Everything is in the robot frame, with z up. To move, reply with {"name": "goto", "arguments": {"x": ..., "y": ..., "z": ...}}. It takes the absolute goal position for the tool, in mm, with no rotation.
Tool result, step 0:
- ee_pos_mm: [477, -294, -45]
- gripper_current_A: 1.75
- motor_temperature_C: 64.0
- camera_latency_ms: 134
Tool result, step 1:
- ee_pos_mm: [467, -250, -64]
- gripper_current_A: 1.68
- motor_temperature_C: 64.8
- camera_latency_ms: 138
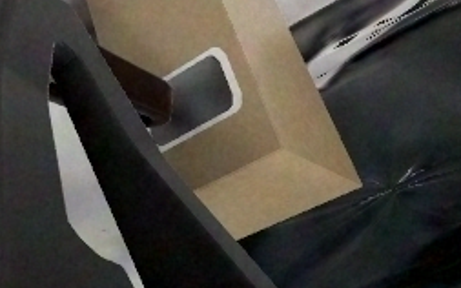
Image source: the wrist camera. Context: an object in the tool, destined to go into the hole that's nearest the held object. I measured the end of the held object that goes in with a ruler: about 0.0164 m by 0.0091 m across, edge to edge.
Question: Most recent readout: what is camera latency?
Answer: 138 ms
